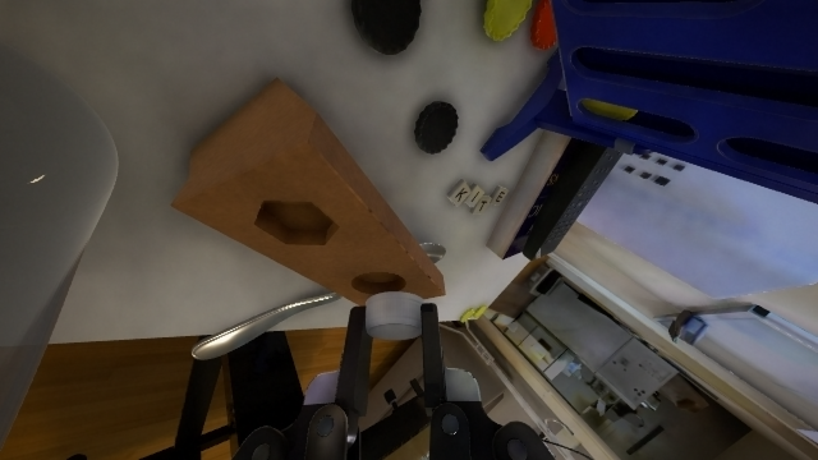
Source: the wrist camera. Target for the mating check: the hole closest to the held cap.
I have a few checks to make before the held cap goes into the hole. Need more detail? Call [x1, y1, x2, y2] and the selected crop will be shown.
[300, 210, 480, 390]
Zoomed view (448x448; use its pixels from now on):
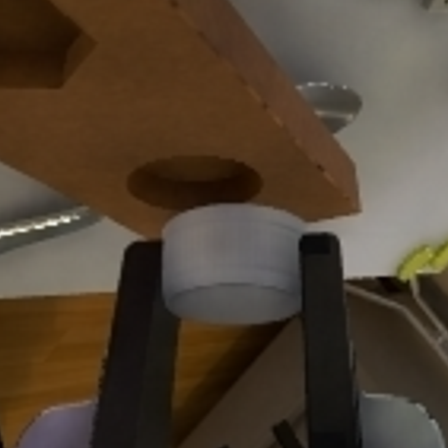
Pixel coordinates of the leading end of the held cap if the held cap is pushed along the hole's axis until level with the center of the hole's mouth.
[235, 160]
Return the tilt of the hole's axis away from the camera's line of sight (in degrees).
67°
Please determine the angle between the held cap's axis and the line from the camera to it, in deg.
68°
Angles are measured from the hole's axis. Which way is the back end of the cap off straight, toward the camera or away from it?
Toward the camera, by 3°.
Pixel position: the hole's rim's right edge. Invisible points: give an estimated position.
[263, 185]
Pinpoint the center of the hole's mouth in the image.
[195, 186]
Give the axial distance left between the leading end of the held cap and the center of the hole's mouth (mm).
16 mm
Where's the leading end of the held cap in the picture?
[236, 235]
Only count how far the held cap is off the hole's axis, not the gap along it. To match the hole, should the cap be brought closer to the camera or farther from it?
Farther
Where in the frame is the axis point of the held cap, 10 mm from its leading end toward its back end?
[235, 288]
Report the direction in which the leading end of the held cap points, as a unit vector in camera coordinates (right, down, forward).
[-0.01, -0.78, 0.63]
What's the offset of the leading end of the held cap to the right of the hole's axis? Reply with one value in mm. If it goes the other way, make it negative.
9
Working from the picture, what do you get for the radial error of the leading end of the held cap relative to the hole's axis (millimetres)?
15 mm
